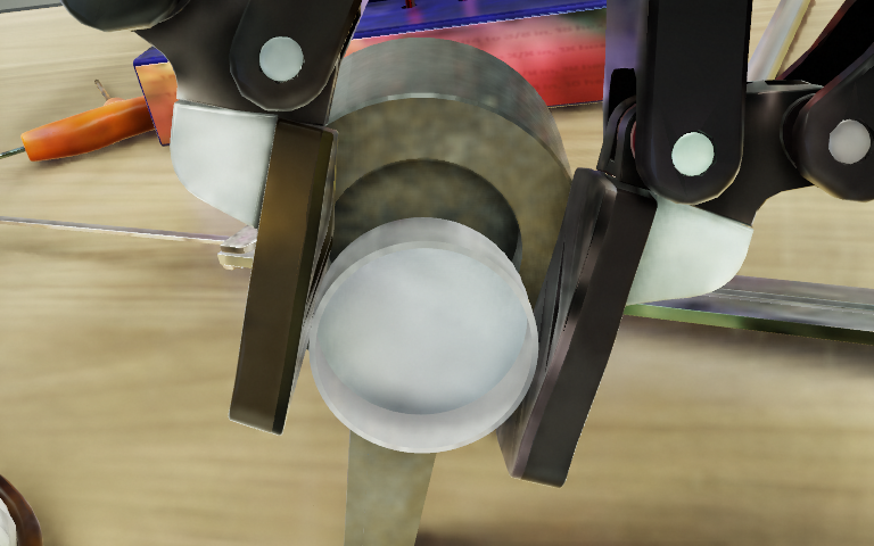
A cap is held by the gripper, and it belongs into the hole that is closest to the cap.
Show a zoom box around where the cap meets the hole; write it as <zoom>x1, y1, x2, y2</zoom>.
<zoom>260, 80, 630, 450</zoom>
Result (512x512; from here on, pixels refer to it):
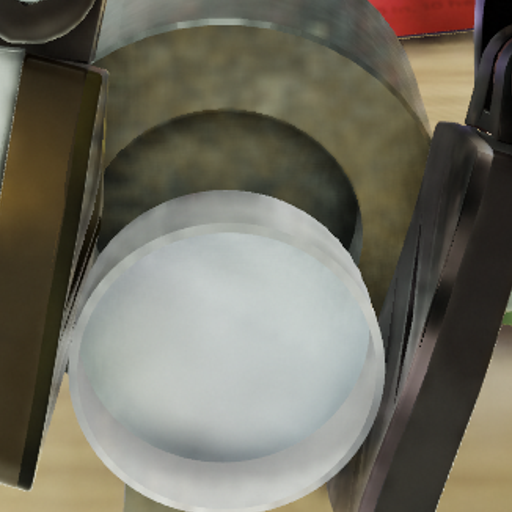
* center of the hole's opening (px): x=224, y=238
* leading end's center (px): x=223, y=327
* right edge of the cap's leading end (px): x=370, y=323
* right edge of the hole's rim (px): x=362, y=236
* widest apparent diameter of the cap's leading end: 294 px
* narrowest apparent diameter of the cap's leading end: 272 px
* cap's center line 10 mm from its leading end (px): x=226, y=368
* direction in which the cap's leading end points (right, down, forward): [-0.04, -0.33, 0.94]
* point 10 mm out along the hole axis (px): x=224, y=282
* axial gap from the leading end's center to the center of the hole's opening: 18.6 mm
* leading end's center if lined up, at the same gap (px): x=225, y=324
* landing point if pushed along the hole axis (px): x=222, y=240
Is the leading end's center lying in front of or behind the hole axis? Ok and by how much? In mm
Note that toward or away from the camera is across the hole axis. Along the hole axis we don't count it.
behind, 0.2 mm
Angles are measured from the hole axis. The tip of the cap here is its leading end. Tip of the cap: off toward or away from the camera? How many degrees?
Away, 7°
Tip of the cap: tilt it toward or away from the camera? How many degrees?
Toward, 7°
